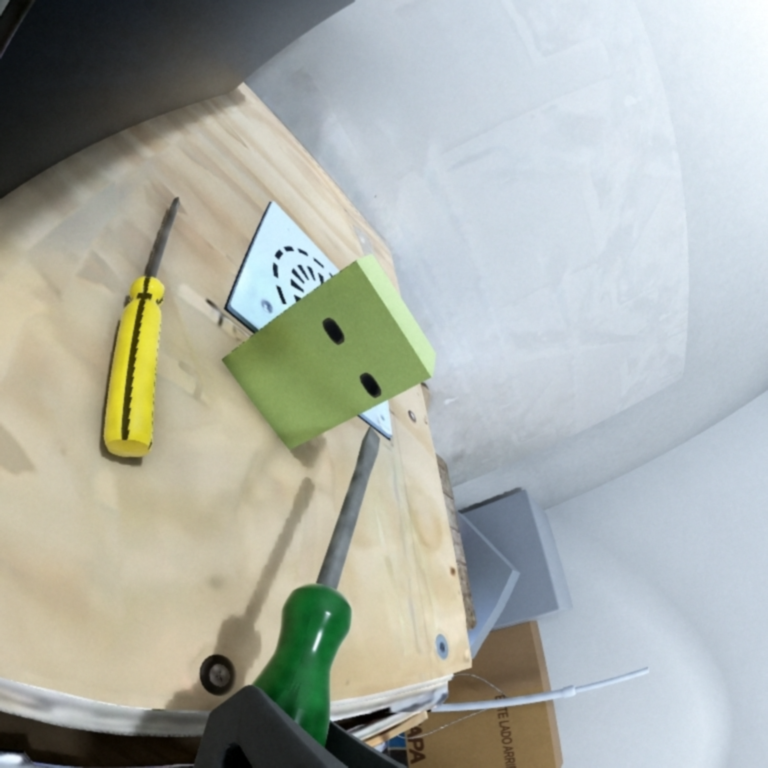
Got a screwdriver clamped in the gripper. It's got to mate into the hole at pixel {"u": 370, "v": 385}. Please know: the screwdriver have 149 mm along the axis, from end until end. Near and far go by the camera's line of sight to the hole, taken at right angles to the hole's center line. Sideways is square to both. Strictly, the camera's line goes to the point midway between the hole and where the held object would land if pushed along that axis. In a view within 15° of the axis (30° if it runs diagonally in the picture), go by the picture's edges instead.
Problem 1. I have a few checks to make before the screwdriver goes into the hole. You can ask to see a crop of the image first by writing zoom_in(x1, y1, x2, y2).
zoom_in(290, 340, 460, 510)
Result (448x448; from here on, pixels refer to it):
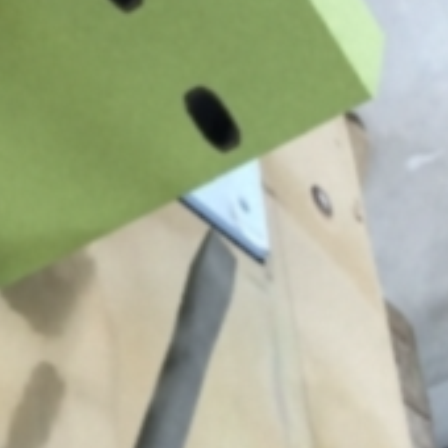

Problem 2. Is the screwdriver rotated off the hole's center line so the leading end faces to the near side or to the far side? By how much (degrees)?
Near side, 4°

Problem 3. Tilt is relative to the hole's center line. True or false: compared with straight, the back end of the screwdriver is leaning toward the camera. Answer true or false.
false

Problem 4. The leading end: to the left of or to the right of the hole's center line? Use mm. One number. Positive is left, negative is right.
-9

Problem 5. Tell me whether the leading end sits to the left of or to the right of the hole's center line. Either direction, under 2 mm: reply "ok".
Right

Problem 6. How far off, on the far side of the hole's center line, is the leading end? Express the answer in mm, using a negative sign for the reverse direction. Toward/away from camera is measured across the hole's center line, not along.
19

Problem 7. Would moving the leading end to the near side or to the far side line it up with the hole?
Near side

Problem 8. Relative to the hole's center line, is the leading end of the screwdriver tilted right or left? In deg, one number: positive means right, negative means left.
-2
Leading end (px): (223, 244)
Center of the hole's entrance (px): (212, 119)
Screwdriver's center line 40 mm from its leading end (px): (166, 423)
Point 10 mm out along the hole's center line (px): (198, 148)
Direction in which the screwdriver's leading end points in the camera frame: [0.16, -0.47, 0.87]
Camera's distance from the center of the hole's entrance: 15.1 cm
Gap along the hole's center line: 2 mm
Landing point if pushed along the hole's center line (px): (225, 237)
